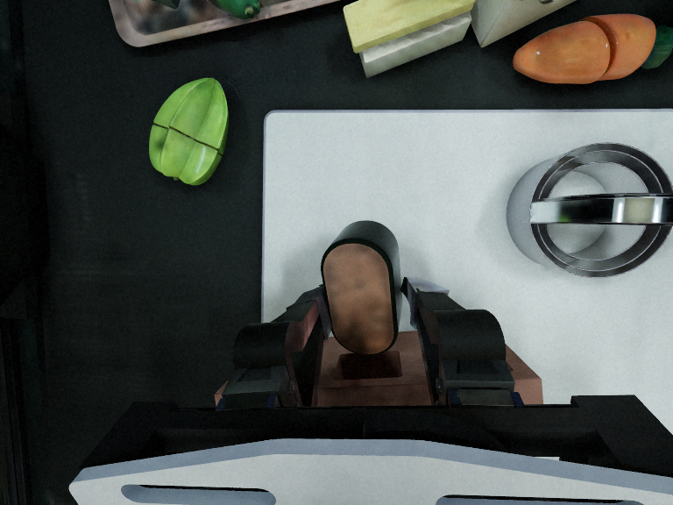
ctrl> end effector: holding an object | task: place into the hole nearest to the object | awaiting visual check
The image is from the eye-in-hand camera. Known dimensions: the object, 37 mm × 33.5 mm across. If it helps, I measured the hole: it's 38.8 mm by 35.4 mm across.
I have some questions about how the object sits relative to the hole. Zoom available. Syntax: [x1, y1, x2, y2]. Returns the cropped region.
[240, 150, 510, 420]
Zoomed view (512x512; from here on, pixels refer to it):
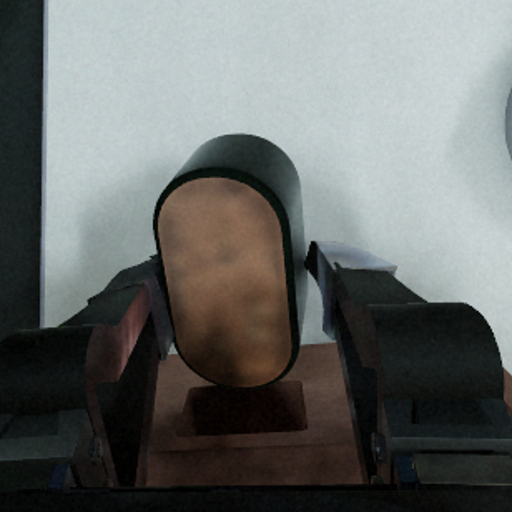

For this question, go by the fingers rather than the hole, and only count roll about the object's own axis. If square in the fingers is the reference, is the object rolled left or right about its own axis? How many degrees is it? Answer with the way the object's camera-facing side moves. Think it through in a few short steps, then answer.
Across its leading end, its midline runs from [224, 355] to [273, 358]
Square in the fingers, that would run from [224, 358] to [273, 355]
So it's rolled about 10° left
Final answer: Left, 10°

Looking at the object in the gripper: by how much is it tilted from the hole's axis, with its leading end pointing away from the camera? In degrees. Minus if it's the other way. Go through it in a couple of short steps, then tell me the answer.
If it were straight, the object would be seen about 69° from end-on
It's seen about 54° from end-on
Its back end leans 69 - 54 = 15° toward the camera, so its leading end points away from the camera
Final answer: 15

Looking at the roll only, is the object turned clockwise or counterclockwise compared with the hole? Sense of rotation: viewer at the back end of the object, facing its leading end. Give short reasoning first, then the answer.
Across its leading end, its midline runs from [224, 355] to [273, 358]
Matched to the hole, that would run from [224, 358] to [273, 355]
So it's rolled about 10° clockwise
Final answer: Clockwise
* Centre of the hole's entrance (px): [242, 406]
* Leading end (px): [248, 356]
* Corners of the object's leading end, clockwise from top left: [234, 326], [280, 327], [265, 394], [213, 390]
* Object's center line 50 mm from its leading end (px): [231, 211]
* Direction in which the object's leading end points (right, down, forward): [0.14, 0.93, 0.35]

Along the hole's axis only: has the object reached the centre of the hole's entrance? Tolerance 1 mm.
No
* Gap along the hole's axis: 16.0 mm
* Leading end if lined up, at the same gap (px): [236, 358]
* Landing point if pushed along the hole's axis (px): [254, 405]
